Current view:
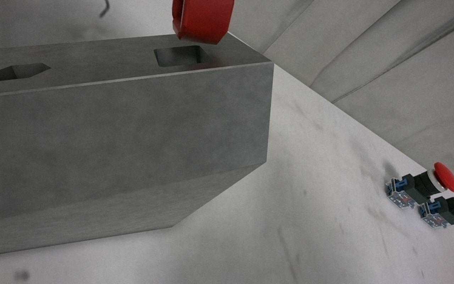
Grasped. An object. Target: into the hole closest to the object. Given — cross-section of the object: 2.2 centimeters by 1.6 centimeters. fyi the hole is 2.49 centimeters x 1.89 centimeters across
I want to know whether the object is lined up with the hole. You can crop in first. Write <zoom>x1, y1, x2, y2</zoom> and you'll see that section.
<zoom>130, 0, 280, 150</zoom>
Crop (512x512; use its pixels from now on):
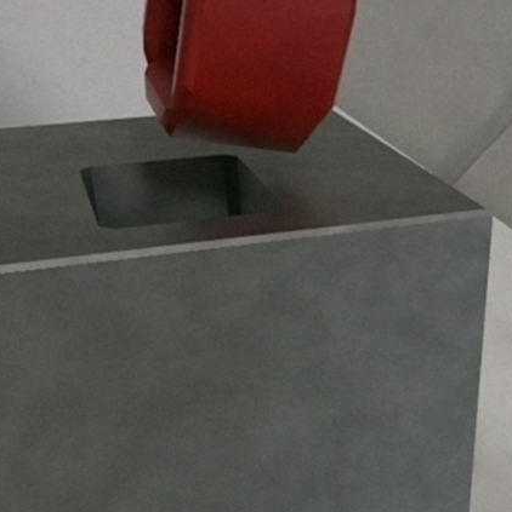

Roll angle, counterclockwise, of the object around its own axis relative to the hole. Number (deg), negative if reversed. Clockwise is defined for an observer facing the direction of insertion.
2

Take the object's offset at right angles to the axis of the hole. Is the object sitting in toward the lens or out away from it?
out

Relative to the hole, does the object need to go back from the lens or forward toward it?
Forward toward the lens, 1.2 mm.

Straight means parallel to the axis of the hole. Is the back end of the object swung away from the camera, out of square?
No

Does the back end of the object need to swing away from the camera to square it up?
Yes

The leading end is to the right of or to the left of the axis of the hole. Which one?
right

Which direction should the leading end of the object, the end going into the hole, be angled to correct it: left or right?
right

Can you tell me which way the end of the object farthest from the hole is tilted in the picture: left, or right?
Right

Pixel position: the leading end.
[224, 130]

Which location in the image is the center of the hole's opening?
[175, 187]

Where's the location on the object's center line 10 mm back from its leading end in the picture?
[239, 33]

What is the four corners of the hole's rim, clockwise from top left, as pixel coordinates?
[78, 167], [234, 153], [288, 210], [100, 230]

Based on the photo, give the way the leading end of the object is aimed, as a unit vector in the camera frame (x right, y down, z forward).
[-0.23, 0.79, 0.57]

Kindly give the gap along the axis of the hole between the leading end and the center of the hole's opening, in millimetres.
5.4

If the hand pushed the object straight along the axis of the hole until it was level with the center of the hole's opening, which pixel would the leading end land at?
[228, 181]
